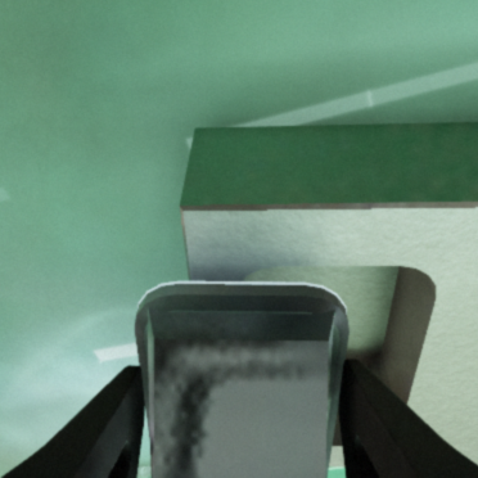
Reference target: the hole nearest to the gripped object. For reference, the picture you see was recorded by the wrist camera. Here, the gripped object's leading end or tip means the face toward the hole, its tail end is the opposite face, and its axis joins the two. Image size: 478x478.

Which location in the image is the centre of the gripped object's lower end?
(241, 394)

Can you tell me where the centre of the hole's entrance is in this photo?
(326, 370)

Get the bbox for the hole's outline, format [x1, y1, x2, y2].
[233, 265, 445, 446]

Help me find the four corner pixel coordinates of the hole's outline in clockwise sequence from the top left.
(233, 266), (445, 265), (395, 446), (242, 444)

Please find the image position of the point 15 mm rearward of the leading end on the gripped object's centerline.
(240, 451)

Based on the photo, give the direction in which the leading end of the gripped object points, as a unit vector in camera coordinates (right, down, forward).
[0.03, -0.52, 0.85]

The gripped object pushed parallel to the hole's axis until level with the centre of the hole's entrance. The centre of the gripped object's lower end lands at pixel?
(241, 362)

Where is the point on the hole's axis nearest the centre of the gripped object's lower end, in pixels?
(330, 403)

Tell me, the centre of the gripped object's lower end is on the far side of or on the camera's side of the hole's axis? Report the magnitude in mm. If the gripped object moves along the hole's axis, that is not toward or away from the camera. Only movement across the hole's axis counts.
4 mm to the camera's side

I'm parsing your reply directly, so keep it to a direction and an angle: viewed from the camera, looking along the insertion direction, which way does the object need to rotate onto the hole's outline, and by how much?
counterclockwise 2°

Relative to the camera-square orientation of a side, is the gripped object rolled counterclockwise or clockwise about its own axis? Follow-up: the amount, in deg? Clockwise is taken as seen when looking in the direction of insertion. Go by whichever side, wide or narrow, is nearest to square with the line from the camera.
0°

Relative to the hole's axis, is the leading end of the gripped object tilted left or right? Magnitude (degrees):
1° left

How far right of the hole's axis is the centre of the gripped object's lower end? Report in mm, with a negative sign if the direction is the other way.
-21

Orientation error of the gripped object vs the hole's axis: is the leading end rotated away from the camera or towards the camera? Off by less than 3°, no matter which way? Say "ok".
Away

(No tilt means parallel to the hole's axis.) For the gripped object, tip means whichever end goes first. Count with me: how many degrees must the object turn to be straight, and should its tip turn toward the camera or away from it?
5 degrees, toward the camera.
